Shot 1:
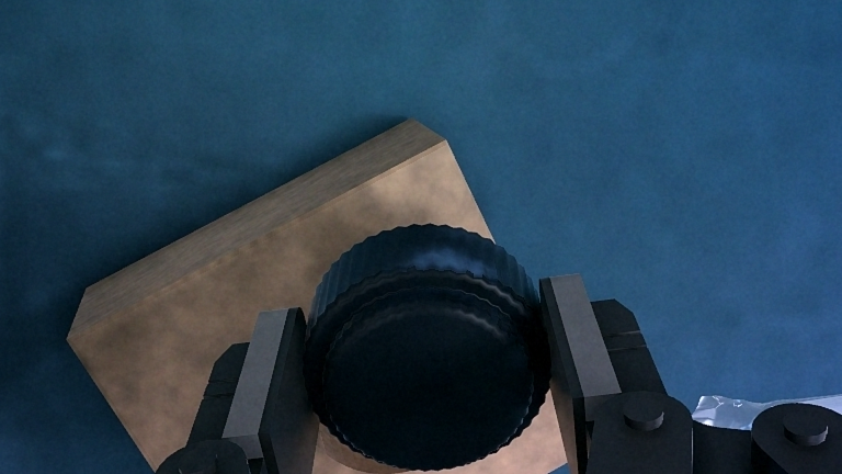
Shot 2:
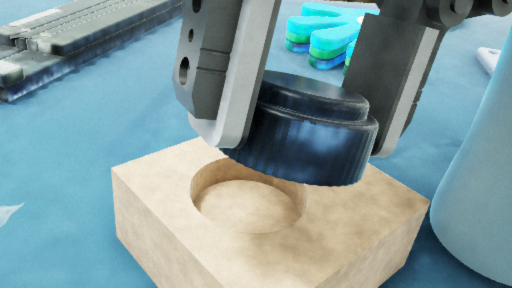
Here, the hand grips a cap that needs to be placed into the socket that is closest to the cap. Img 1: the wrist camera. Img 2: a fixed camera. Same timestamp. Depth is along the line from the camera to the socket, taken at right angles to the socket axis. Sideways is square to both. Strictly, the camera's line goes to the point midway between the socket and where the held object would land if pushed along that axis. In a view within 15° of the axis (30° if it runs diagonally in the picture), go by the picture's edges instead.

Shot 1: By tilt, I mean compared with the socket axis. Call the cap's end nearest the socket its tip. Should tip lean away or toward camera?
away

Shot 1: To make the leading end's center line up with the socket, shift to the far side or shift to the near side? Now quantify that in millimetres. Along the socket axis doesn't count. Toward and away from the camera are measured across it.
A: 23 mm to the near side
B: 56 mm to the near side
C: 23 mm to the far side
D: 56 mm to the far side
C

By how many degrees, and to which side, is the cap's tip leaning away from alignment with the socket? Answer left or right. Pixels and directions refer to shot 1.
16.5 degrees, right

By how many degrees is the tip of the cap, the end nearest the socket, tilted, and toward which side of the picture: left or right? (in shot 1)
16.5° to the right
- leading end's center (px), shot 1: (425, 325)
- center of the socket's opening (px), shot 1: (394, 384)
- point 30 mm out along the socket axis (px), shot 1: (424, 447)
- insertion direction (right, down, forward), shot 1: [-0.21, -0.25, 0.95]
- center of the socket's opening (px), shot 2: (249, 190)
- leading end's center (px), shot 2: (287, 155)
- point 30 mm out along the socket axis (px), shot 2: (259, 118)
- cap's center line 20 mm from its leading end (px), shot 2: (306, 84)
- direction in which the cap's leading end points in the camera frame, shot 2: [-0.23, 0.93, 0.27]
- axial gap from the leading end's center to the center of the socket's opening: 33 mm
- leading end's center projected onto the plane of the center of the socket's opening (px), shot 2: (272, 241)
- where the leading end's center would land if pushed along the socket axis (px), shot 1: (391, 272)

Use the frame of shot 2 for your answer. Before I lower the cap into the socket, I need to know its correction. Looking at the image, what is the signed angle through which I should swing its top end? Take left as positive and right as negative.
5.4°

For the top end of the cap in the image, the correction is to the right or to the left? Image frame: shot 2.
left
